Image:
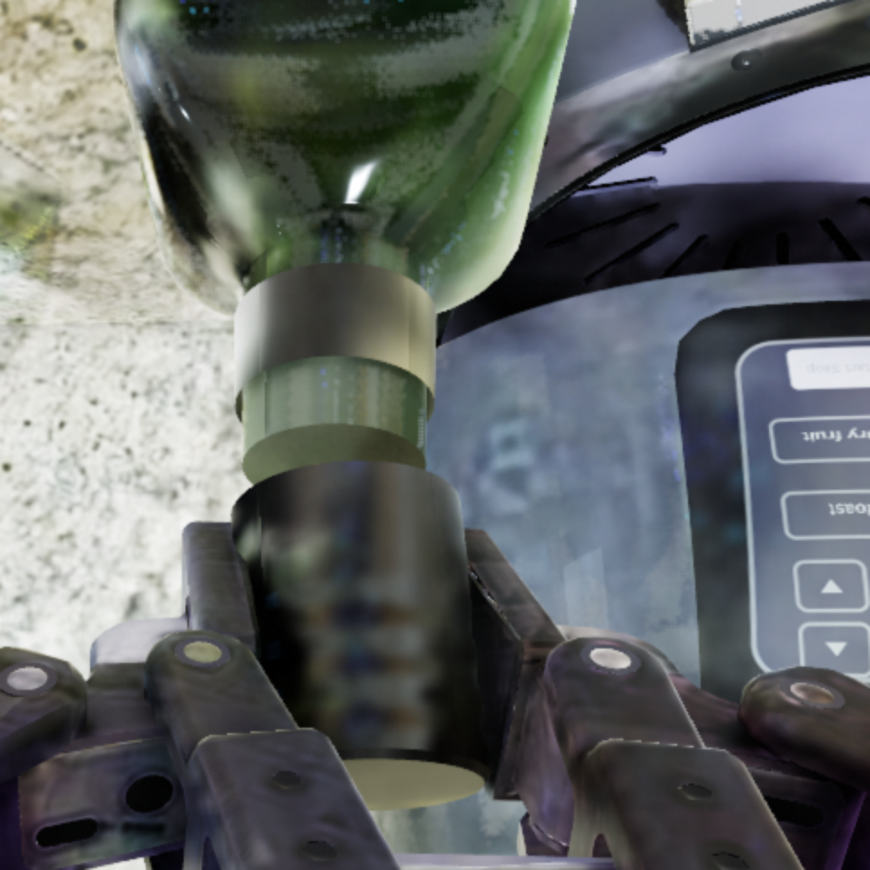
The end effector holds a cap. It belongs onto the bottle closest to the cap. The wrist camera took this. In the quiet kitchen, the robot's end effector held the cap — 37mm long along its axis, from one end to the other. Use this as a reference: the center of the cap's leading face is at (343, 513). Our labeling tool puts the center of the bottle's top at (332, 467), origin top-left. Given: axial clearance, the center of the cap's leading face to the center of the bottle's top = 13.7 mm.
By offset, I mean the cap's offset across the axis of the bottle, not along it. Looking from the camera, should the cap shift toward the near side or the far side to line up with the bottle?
Far side
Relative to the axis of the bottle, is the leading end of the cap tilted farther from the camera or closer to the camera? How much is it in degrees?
0.6° farther
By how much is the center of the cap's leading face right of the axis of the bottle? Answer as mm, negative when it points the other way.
1.6
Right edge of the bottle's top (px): (426, 467)
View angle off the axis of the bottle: 63.0°
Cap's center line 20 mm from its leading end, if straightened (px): (343, 653)
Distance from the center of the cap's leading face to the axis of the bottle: 13.1 mm
